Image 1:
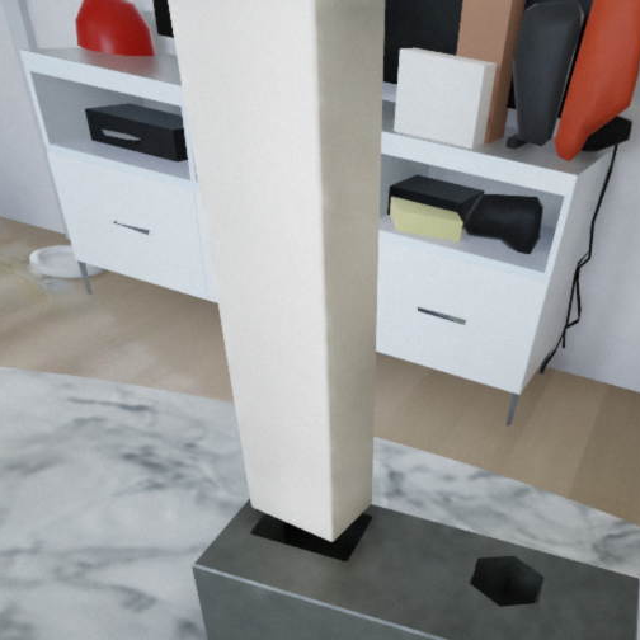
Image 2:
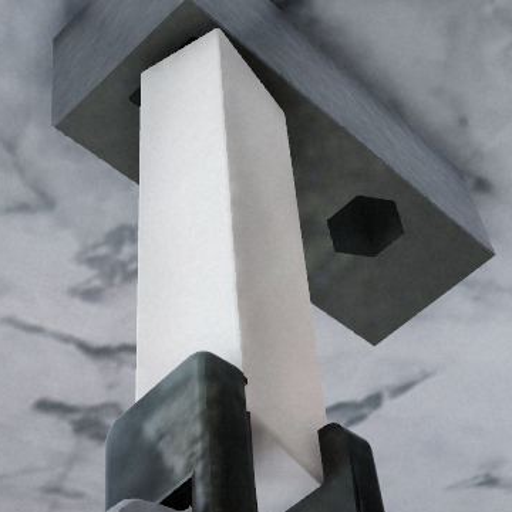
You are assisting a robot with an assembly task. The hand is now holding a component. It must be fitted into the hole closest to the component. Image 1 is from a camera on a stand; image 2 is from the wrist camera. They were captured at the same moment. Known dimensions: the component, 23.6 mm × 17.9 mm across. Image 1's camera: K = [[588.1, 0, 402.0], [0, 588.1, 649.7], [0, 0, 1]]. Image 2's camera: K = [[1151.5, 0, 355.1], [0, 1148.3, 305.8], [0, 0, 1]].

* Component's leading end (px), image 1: [312, 505]
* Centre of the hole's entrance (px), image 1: [313, 524]
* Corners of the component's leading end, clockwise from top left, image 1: [250, 508], [294, 471], [373, 503], [332, 544]
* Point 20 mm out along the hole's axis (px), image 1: [312, 450]
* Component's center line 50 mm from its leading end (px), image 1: [297, 275]
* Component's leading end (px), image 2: [214, 93]
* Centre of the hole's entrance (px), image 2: [206, 103]
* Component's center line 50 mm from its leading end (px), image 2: [225, 263]
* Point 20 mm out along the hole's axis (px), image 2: [215, 163]
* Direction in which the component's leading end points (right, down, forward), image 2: [-0.12, -0.68, 0.72]
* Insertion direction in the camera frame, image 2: [-0.18, -0.68, 0.72]
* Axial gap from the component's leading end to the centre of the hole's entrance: 2.5 mm
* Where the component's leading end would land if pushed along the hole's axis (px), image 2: [213, 86]
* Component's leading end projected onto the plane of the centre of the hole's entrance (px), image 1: [312, 514]
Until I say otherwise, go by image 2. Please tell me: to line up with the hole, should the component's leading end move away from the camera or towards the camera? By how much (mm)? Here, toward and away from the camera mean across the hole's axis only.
Away, 3.7 mm
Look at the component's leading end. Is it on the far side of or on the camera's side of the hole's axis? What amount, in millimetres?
Camera's side, 3.7 mm
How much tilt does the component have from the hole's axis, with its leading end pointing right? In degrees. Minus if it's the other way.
3.1
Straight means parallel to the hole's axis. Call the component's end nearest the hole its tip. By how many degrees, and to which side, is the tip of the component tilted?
3.1° to the right
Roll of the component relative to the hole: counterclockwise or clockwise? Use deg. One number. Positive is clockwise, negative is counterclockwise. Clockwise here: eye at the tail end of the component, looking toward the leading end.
12.0
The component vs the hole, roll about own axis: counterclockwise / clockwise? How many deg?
Clockwise, 12.0°
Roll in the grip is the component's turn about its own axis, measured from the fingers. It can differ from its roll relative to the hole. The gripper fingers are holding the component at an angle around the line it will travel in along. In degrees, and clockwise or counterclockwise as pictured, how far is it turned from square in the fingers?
14.4 degrees, clockwise
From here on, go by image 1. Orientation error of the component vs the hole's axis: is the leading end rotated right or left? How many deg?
Right, 2.7°
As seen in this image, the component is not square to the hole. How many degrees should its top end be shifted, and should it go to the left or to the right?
2.7 degrees, to the right
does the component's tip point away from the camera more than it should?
yes
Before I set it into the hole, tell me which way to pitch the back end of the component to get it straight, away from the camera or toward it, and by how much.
Away from the camera by 1.5°
